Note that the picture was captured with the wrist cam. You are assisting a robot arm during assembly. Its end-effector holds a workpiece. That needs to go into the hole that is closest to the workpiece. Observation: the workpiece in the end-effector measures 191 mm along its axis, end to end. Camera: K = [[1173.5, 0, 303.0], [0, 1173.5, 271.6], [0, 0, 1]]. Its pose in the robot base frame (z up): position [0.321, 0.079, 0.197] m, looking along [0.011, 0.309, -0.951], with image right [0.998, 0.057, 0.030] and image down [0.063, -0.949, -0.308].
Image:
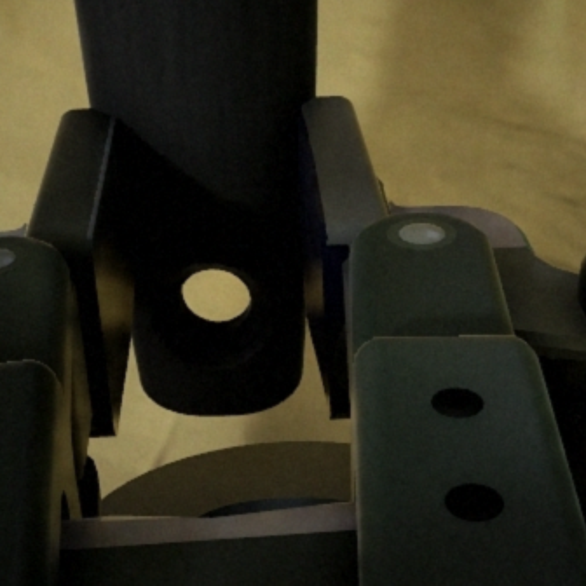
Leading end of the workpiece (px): [222, 399]
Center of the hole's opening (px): [289, 535]
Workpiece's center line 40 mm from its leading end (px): [203, 96]
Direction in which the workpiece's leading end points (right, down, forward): [0.03, 0.93, 0.38]
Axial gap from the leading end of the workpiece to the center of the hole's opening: 20.6 mm
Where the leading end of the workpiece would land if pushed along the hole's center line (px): [230, 540]
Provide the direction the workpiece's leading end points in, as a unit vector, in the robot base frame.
[0.09, -0.76, -0.64]
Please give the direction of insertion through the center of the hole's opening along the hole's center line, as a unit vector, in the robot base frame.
[0.10, -0.82, -0.57]
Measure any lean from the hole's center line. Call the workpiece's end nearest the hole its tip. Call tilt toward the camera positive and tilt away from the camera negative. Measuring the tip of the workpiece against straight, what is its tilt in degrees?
-5°
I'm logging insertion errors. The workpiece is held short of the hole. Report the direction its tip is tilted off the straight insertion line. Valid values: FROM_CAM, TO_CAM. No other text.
FROM_CAM
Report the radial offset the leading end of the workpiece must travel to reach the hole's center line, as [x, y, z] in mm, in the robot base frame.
[7.9, 1.3, -0.5]
